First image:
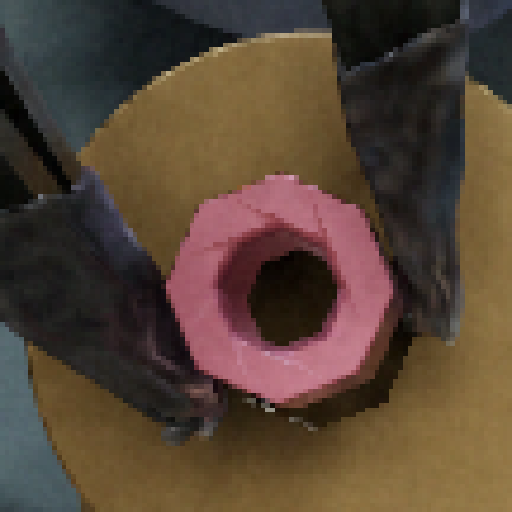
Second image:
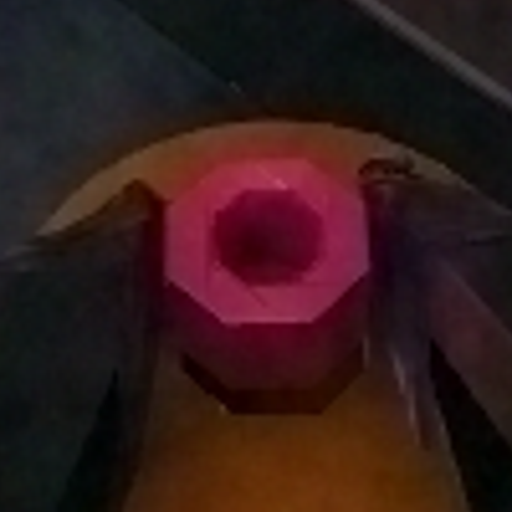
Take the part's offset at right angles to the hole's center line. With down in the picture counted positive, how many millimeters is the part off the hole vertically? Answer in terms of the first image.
-1.9 mm
